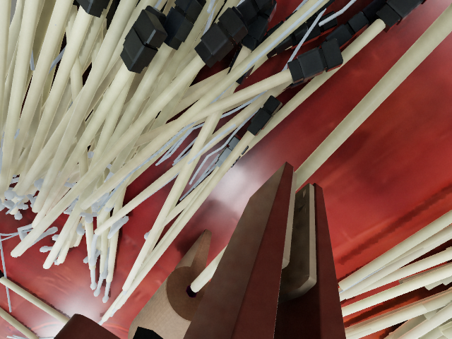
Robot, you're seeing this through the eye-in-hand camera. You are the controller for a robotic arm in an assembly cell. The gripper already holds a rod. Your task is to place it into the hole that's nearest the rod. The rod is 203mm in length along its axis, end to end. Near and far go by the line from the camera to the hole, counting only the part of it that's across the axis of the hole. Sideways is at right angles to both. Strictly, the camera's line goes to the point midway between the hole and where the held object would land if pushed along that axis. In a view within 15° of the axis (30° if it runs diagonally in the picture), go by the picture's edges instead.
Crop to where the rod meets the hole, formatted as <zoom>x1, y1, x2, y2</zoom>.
<zoom>140, 230, 240, 330</zoom>
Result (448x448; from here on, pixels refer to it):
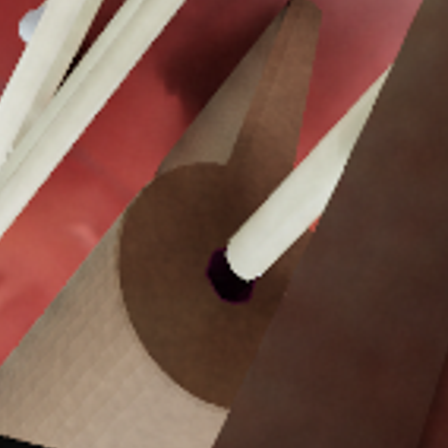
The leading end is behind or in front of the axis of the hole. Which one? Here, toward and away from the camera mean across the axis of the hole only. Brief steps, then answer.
Leading end at [245, 257], hole at [231, 275]
Gap along the axis ≈ 6.8 mm
Pushed straight in, it lands at [216, 289]
Its miss has a component of 20.5 px toward the viewer
Scale that way ≈ 7.3 px/mm
Offset = 20.5 / 7.3 = 2.8 mm
Answer: In front
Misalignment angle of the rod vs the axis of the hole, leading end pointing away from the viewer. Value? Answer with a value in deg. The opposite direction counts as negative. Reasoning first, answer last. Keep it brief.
If it were straight, the rod would be seen about 42° from end-on
It's seen about 42° from end-on
Its tail end leans 42 - 42 = 0°
Answer: 0
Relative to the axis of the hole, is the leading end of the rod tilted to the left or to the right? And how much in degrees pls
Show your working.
Leading end at [245, 257]
10 mm back along its center line: [291, 208]
If it were straight, that would be at [290, 207]
The difference has a component of 1.6 px to the right
At about 9.48 px/mm, that's 1.6 / 9.48 = 0.2 mm
Its tail end leans asin(0.2 / 10) = 1° that way, so its leading end points to the left
Answer: Left, 1°
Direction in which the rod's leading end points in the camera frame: [-0.56, 0.74, 0.38]
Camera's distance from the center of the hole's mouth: 13.5 cm
